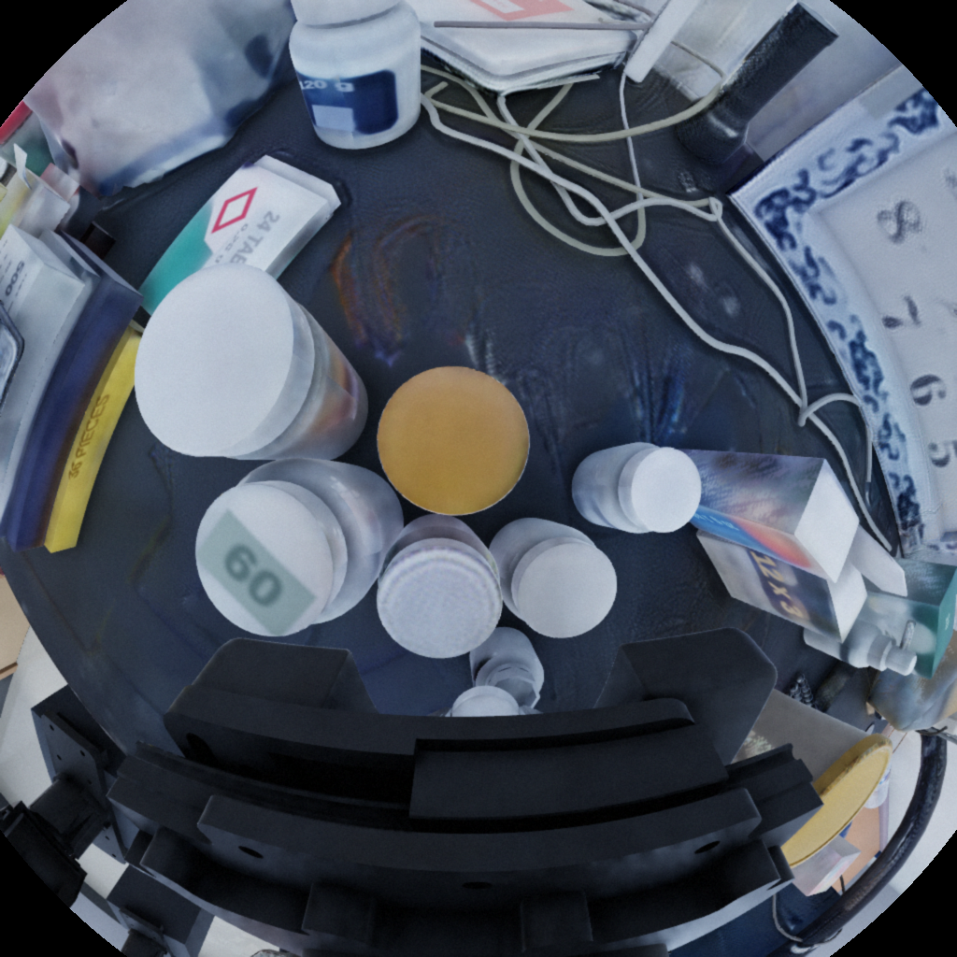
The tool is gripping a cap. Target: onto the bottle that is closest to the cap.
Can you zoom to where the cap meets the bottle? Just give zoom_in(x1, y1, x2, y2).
zoom_in(420, 600, 610, 790)
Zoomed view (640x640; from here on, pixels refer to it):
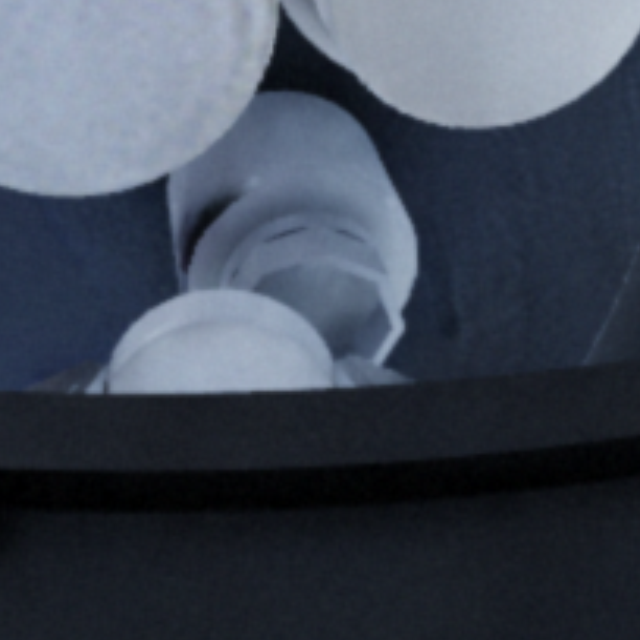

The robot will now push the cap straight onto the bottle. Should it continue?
No. Swing the cap's rear end 3 degrees right and 13 degrees away from the camera, pivoting on its leading end. Shift the cap 13 mm right. Then slide it straight on.
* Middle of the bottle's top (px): (318, 329)
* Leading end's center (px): (221, 389)
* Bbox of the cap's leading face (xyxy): [106, 285, 336, 487]
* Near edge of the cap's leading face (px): (195, 287)
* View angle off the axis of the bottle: 35 degrees
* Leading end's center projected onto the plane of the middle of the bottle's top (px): (214, 352)
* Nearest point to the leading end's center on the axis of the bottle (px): (330, 365)
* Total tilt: 13 degrees
